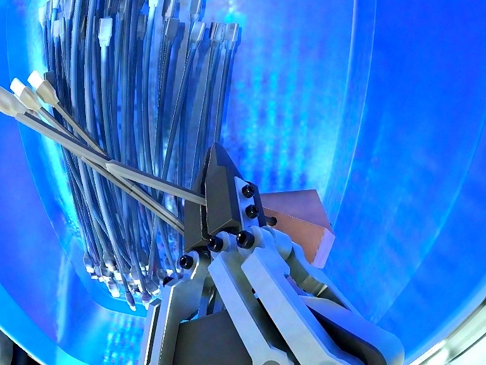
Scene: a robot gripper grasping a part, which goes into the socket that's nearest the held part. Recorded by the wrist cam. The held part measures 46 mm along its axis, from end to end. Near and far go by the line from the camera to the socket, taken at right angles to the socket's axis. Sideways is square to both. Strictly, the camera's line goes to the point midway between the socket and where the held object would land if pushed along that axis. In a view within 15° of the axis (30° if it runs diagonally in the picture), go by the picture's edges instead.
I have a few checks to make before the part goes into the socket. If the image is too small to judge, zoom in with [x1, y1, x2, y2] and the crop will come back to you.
[230, 170, 330, 270]
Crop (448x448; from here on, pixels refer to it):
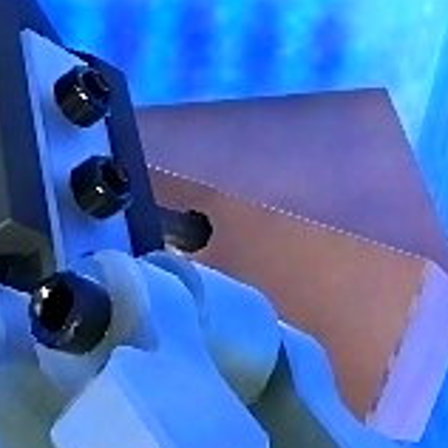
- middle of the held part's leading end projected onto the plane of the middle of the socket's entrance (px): [176, 229]
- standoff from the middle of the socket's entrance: 0.3 mm
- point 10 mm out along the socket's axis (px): [157, 213]
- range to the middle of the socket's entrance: 13.3 cm
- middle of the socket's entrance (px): [191, 231]
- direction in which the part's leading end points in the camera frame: [0.66, 0.30, 0.69]
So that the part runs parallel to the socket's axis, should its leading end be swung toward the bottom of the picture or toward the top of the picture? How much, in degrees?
Unclear from this view: probably between 2° up and 39° down. I'd look again from closer, or from another side.
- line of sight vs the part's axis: 38°
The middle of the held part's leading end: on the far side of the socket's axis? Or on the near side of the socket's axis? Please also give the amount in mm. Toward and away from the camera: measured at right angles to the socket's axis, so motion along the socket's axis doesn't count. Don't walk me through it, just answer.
far side, 1.9 mm
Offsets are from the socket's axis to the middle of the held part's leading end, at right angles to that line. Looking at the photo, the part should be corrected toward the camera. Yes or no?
Yes
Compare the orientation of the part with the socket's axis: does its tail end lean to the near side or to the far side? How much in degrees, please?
Unclear from this view: somewhere between 12° to the near side and 32° to the far side. I'd look again from closer, or from another side.
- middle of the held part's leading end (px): [175, 228]
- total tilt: 13°
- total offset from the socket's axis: 2.0 mm
